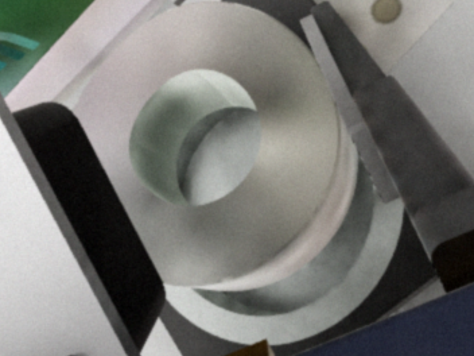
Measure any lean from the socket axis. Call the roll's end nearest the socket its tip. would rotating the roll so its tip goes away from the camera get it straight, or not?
no
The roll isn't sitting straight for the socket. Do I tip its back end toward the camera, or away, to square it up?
Away
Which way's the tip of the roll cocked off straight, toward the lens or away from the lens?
Away
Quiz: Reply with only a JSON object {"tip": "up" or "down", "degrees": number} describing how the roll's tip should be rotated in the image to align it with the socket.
{"tip": "up", "degrees": 5.5}
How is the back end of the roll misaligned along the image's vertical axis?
Tilted up
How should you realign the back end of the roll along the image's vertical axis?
Tilt it down
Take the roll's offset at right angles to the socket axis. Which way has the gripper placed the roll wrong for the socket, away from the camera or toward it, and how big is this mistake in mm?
Away from the camera, 2 mm.
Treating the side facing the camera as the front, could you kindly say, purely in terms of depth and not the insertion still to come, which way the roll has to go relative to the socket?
Toward the front
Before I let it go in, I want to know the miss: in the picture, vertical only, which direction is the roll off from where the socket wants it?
Up
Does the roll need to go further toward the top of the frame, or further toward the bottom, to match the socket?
Further toward the bottom
